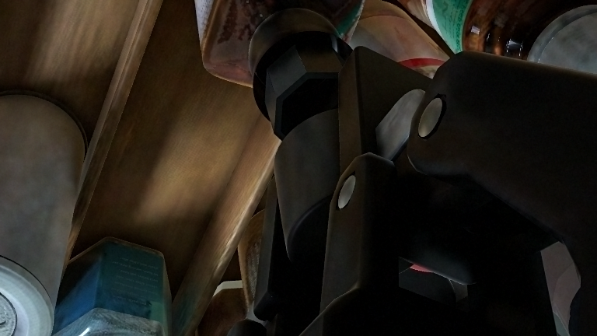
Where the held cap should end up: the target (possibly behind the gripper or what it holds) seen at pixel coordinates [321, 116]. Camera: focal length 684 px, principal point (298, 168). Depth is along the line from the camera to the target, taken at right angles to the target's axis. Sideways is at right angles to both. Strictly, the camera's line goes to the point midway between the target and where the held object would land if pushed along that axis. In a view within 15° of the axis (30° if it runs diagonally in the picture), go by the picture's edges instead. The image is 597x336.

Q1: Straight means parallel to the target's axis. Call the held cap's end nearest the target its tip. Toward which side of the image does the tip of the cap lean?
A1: Right

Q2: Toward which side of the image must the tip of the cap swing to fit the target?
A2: Left

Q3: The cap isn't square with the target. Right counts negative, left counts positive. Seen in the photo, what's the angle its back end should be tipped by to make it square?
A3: -4.7°

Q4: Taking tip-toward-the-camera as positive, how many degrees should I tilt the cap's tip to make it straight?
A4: -11.7 degrees

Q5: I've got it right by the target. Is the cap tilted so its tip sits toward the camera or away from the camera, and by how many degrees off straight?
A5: Tip toward the camera, 11.7°

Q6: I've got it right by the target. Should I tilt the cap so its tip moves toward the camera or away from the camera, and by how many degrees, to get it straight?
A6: Tip away from the camera, 11.7°
